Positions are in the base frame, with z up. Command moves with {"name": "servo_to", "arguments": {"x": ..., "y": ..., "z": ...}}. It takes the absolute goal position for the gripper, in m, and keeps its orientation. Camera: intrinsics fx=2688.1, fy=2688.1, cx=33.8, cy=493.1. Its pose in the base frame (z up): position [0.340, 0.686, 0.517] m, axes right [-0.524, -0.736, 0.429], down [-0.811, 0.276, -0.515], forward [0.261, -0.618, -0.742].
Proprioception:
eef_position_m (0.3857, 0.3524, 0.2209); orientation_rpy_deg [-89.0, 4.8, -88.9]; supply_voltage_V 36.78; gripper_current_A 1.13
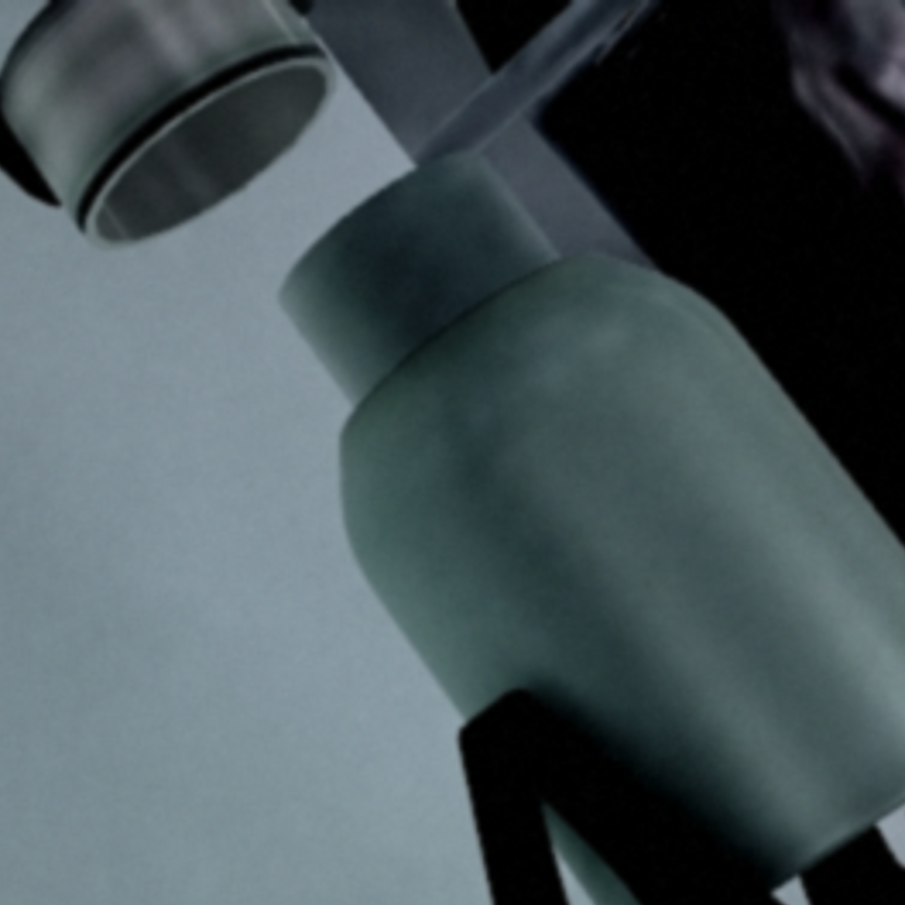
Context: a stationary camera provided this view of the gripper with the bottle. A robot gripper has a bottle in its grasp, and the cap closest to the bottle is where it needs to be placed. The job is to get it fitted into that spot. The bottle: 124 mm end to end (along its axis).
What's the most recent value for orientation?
[-89.0, 4.8, -88.9]
